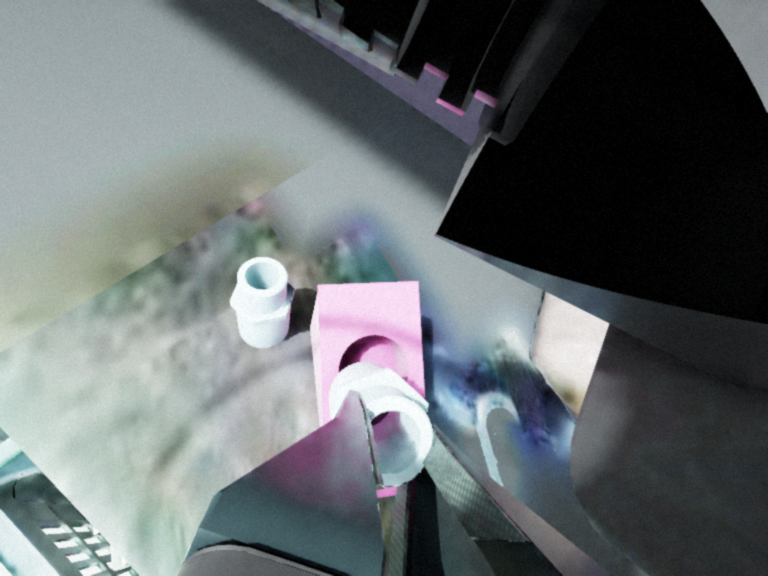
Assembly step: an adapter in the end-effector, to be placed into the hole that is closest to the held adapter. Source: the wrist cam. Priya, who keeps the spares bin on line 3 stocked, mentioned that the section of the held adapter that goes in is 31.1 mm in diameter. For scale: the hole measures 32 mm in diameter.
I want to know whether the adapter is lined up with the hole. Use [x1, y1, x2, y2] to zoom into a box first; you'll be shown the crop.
[230, 310, 440, 520]
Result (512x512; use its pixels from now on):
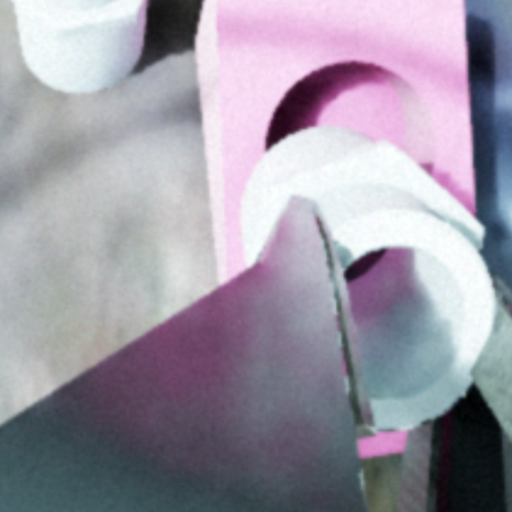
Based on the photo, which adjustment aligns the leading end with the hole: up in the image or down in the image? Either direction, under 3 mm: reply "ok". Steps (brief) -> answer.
Leading end at x=327, y=212, hole at x=351, y=148
Gap along the axis ≈ 1.7 mm
Pushed straight in, it lands at x=325, y=210
Its miss has a component of 60.9 px down in the image
Scale that way ≈ 5.51 px/mm
Offset = 60.9 / 5.51 = 11.1 mm
Final answer: Up
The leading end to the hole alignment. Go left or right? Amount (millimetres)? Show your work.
Leading end at x=327, y=212, hole at x=351, y=148
Gap along the axis ≈ 1.7 mm
Pushed straight in, it lands at x=325, y=210
Its miss has a component of 25.6 px left
Scale that way ≈ 5.38 px/mm
Offset = 25.6 / 5.38 = 4.8 mm
Final answer: Right, 4.8 mm
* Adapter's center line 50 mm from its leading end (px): x=377, y=293
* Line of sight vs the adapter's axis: 14°
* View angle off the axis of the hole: 12°
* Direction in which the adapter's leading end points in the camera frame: [-0.18, 0.08, 0.98]
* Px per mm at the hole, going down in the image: 5.5
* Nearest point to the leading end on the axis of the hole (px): x=353, y=149
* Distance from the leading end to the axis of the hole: 12.0 mm
